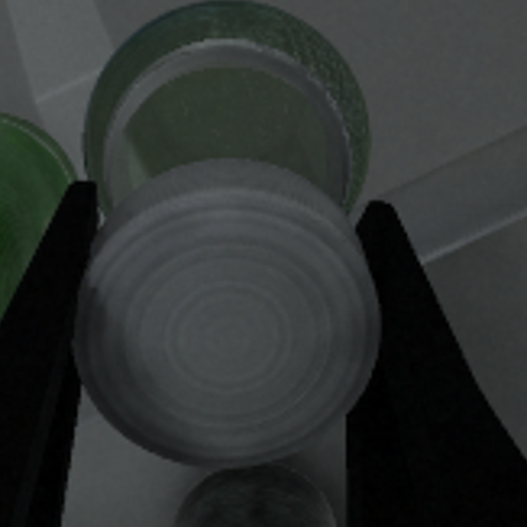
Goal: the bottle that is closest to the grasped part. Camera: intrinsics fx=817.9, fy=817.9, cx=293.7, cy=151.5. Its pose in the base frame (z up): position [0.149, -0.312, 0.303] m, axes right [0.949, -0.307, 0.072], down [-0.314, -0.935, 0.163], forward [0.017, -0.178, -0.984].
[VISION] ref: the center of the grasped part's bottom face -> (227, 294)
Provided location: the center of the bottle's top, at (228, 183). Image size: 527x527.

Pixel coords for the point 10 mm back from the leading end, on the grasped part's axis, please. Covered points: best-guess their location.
(228, 329)

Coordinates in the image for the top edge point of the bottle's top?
(226, 65)

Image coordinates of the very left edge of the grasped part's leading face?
(82, 298)

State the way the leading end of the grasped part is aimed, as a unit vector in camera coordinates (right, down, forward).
[-0.09, -0.29, 0.95]

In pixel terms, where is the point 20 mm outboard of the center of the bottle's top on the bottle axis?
(227, 215)

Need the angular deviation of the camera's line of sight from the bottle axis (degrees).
12°

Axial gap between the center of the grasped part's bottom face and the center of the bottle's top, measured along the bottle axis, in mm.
Can't tell exactly from nearly end-on: roughly 5 to 18 mm. A look from the side would help.

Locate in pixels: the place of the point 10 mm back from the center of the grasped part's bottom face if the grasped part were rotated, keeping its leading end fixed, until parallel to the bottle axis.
(227, 320)

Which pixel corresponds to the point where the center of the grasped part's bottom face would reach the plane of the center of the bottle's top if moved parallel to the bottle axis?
(228, 276)

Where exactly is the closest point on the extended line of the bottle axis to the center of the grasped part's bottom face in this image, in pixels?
(227, 195)

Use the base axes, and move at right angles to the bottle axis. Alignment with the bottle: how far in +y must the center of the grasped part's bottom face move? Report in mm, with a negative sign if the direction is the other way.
13.6

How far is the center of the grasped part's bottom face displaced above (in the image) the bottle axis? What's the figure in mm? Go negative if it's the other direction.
-14.3

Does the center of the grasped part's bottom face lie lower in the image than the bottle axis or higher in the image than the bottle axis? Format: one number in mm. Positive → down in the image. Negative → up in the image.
14.3

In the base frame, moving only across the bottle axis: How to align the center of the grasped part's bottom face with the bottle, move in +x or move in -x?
+x

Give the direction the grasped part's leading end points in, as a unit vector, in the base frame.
[0.02, 0.13, -0.99]

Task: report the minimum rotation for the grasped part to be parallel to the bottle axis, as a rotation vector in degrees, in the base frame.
[-7, 1, 0]

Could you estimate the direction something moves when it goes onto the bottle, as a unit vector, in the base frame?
[0.00, 0.00, -1.00]

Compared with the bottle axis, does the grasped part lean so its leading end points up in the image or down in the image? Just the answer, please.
Up

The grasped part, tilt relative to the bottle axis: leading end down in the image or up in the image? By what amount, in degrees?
Up, 7°
